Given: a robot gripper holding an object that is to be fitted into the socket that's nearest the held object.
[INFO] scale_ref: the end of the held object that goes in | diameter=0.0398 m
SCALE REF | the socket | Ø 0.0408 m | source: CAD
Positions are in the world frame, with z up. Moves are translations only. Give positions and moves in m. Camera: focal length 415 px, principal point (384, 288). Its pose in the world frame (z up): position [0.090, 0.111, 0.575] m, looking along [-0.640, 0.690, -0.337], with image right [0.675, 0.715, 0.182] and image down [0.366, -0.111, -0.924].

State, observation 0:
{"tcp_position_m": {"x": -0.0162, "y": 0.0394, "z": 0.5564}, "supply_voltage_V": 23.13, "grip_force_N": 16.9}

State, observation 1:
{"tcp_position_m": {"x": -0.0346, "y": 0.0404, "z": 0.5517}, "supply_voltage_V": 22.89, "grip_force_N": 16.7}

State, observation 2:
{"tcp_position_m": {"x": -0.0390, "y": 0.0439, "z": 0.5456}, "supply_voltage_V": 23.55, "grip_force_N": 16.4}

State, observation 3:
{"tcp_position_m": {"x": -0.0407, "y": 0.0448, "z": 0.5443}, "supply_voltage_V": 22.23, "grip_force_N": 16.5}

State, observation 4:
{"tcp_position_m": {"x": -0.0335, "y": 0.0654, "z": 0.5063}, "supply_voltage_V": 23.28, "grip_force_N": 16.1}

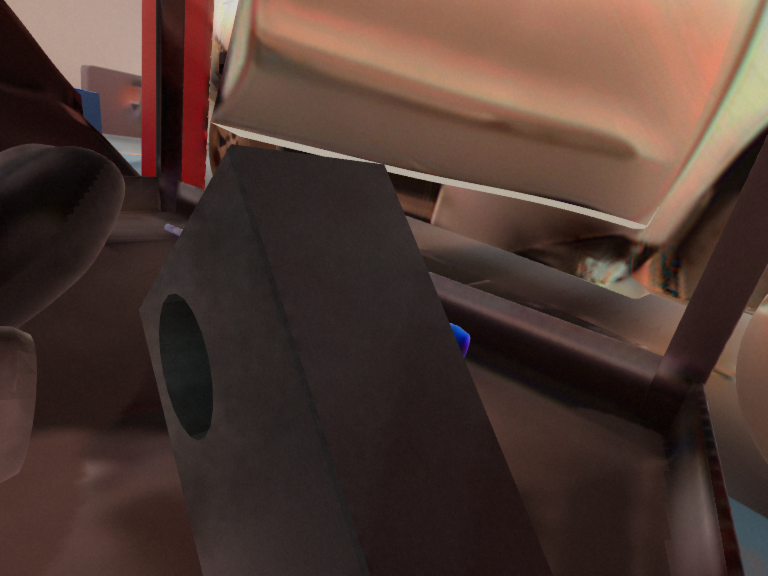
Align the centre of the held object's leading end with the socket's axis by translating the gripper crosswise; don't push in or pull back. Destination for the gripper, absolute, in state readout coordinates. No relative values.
{"x": -0.0137, "y": 0.0654, "z": 0.5192}
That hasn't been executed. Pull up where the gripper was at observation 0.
{"x": -0.0162, "y": 0.0394, "z": 0.5564}
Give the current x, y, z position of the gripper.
{"x": -0.0335, "y": 0.0654, "z": 0.5063}
